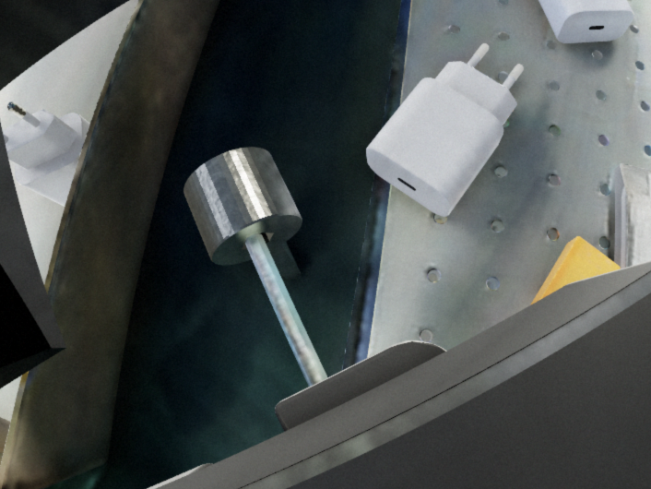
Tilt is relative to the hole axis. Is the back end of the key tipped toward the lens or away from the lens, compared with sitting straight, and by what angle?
Toward the lens, 8°
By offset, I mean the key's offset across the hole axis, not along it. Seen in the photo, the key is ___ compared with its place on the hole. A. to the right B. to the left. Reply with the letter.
B
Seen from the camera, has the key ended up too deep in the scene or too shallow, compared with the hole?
Too shallow
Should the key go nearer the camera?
No
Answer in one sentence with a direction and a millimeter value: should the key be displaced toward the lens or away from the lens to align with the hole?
It should be displaced 7.4 mm away from the lens.
